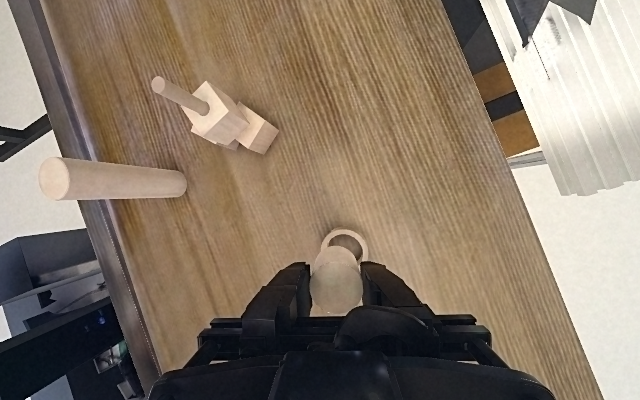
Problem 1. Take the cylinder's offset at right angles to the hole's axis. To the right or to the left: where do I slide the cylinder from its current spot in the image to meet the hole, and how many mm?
To the right, 3 mm
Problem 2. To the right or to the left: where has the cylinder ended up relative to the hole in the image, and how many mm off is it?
To the left, 3 mm
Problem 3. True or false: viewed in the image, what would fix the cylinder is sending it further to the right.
True
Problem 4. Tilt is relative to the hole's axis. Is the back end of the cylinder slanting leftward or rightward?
It slants rightward.
